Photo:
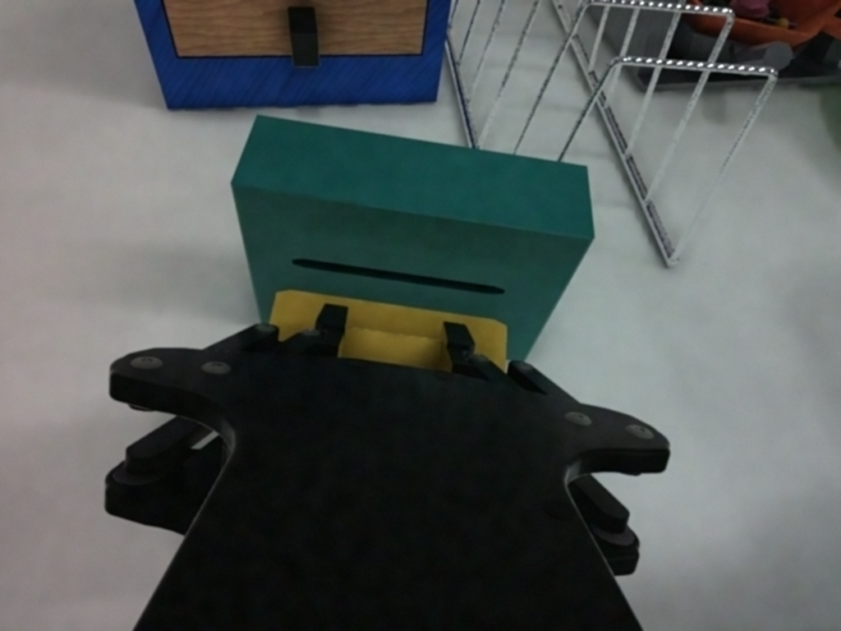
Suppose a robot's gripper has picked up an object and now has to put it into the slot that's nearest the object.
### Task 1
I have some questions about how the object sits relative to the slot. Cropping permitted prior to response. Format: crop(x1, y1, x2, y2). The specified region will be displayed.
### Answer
crop(230, 70, 670, 510)
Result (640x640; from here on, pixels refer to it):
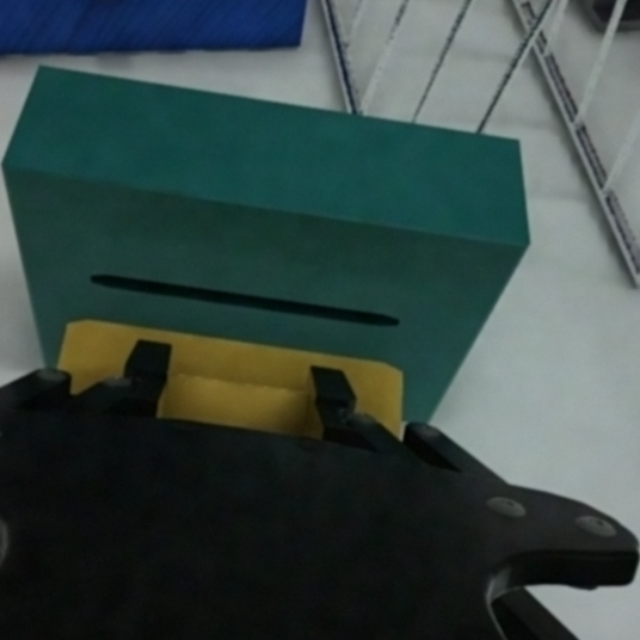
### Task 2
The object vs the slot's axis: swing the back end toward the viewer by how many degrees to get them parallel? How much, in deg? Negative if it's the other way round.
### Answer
6
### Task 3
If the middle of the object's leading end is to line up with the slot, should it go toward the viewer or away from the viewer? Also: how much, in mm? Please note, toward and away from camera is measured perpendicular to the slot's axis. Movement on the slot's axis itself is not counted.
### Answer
7 mm away
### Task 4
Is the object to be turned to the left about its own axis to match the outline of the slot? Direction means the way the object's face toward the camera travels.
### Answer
yes
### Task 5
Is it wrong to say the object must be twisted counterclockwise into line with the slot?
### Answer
No
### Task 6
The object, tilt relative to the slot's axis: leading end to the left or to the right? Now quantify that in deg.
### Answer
1 degree left
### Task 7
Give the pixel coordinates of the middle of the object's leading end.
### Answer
(238, 345)
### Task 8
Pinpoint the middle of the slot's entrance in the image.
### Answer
(246, 301)
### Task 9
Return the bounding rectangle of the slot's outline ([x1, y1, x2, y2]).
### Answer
[89, 272, 401, 328]
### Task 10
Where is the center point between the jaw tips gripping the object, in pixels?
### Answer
(233, 399)
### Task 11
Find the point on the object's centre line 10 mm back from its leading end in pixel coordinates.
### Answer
(232, 388)
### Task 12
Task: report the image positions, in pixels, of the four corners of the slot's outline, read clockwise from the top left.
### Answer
(89, 272), (401, 316), (396, 328), (91, 285)
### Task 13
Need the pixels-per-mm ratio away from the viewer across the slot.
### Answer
2.6
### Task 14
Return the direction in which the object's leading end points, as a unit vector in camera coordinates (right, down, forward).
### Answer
[0.09, -0.88, 0.46]
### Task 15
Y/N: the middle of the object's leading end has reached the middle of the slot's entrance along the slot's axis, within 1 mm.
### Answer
no
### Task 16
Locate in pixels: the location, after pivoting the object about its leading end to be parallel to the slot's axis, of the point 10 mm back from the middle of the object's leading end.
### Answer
(232, 385)
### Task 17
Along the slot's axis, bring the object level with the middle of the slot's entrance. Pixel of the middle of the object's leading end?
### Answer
(247, 281)
